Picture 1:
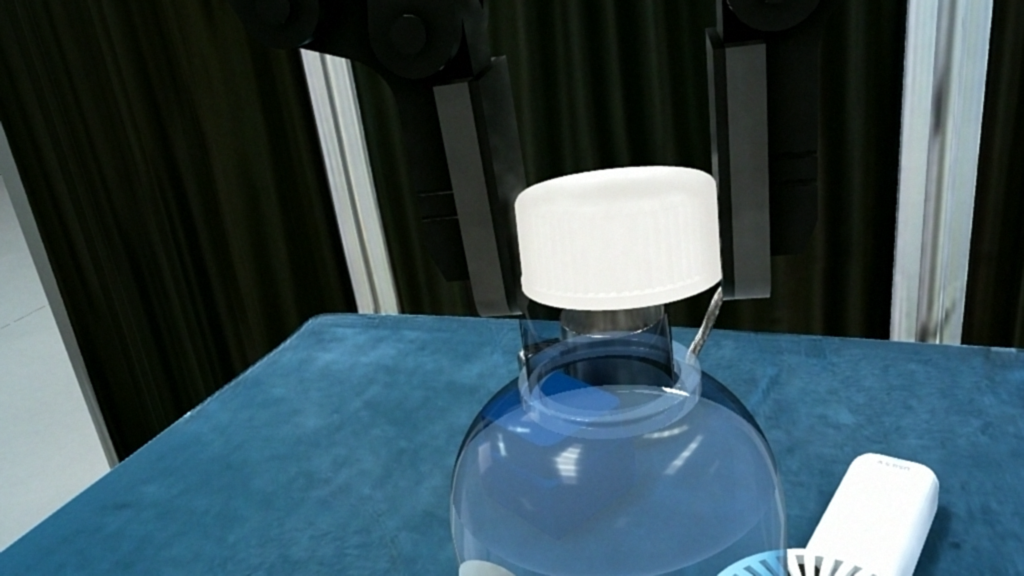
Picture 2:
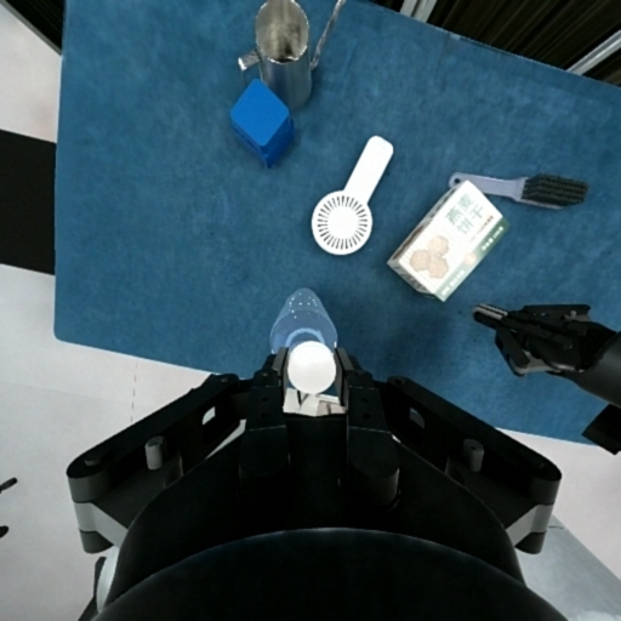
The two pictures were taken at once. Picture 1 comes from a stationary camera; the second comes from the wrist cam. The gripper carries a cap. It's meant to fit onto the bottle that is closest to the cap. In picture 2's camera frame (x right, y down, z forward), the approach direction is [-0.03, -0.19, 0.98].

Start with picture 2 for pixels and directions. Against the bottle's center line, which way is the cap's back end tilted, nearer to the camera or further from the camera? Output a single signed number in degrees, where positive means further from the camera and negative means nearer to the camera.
-6

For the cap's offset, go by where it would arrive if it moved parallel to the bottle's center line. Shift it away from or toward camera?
Toward

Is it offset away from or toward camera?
Away

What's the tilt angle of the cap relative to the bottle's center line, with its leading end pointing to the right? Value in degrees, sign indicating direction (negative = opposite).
0
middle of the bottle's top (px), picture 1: (608, 371)
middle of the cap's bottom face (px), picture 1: (621, 276)
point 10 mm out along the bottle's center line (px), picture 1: (603, 319)
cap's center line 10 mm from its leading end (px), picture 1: (616, 215)
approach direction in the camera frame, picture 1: [0.13, 0.91, 0.39]
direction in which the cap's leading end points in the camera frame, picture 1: [0.12, 0.95, 0.29]
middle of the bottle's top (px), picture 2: (305, 348)
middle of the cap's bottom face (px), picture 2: (311, 363)
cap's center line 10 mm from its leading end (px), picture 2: (311, 368)
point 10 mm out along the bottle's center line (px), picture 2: (305, 352)
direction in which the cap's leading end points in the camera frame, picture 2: [-0.02, -0.09, 1.00]
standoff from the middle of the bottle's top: 19.5 mm
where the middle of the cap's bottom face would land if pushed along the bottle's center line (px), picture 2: (310, 353)
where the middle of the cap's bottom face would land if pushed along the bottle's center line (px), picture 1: (630, 382)
